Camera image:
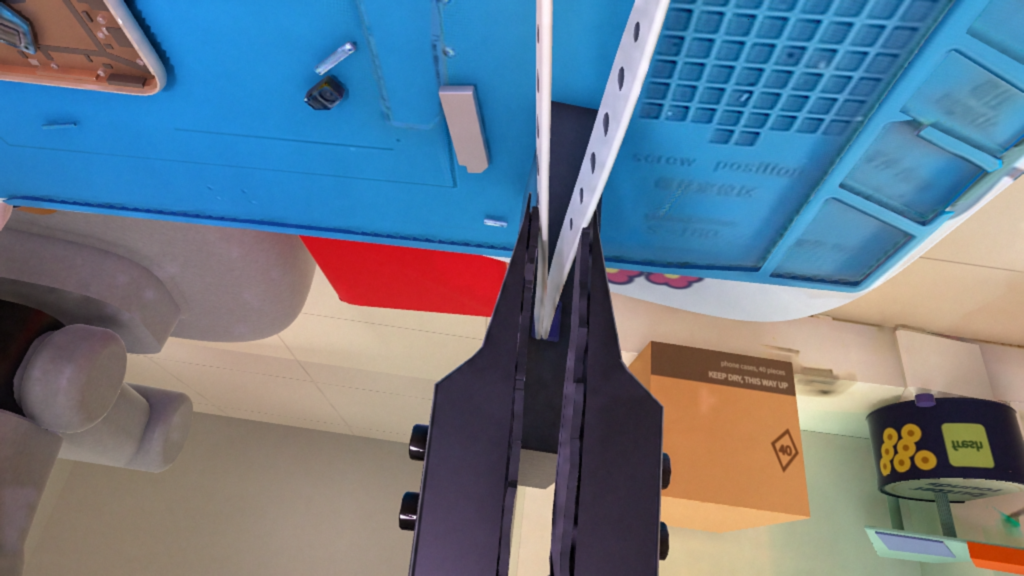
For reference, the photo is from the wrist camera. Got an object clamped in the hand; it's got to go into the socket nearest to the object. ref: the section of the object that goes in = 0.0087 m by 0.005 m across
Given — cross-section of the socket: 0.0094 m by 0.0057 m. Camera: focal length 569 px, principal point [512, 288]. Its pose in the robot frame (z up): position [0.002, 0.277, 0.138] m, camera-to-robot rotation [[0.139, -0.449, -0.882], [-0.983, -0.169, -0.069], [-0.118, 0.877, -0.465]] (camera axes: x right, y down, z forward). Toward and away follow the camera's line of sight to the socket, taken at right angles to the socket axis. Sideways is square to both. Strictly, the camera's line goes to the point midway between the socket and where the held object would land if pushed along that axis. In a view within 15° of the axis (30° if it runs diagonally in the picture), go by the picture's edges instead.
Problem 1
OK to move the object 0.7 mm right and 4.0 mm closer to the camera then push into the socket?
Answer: Not yet. That move goes the wrong way. Swing the object's rear end 6° right, pivoting on its leading end. Twist it 9° clockwise, as seen from its rear end. Move the object 0.7 mm right and 4.0 mm farther from the camera. Then guide it straight in.
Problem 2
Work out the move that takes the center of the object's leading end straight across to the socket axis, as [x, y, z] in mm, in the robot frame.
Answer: [0.0, -1.9, -3.6]
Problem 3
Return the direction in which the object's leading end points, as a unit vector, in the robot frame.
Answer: [-0.99, -0.11, 0.03]
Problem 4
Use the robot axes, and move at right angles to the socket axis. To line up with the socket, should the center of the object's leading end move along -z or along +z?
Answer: -z
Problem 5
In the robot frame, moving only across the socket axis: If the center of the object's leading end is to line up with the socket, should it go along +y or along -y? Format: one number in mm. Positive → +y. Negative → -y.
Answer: -1.9
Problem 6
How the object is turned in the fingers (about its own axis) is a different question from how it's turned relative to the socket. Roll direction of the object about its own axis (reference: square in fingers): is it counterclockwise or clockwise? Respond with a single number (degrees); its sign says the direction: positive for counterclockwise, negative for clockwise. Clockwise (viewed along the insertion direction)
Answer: 8
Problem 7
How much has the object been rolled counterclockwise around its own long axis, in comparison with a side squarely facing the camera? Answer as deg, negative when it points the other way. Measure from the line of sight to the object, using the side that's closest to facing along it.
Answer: 13
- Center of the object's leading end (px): [540, 325]
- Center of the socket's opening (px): [546, 318]
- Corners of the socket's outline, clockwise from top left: [537, 300], [559, 304], [556, 337], [533, 334]
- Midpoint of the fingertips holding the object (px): [562, 187]
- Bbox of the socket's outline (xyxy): [533, 300, 559, 337]
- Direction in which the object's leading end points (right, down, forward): [-0.04, 0.49, 0.87]
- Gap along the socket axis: 3.4 mm
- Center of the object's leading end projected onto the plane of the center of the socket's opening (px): [538, 330]
